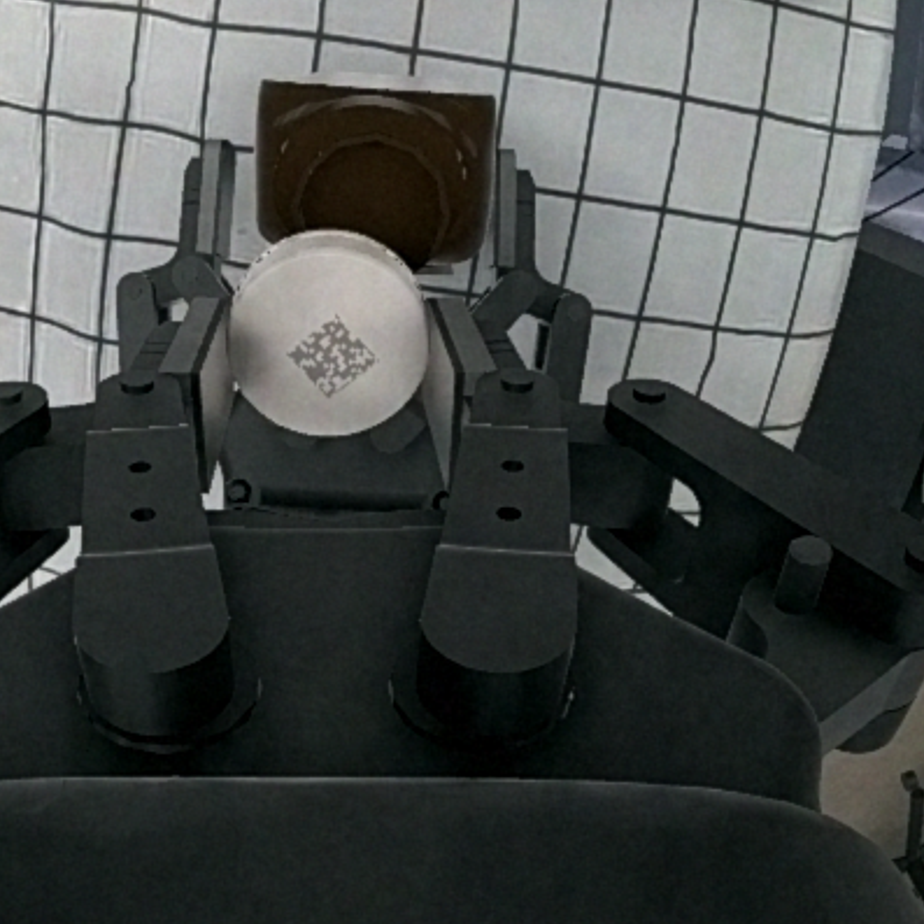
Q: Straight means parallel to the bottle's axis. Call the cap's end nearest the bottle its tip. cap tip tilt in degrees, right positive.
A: -3
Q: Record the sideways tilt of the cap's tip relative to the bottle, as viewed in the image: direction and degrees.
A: Left, 3°
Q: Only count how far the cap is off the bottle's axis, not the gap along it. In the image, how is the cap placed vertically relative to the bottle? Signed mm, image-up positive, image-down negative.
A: -19.9 mm
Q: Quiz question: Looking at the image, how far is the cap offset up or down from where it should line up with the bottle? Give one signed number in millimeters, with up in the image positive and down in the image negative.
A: -19.9 mm
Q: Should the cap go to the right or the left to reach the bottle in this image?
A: The right
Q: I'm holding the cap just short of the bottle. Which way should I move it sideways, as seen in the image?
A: Right.
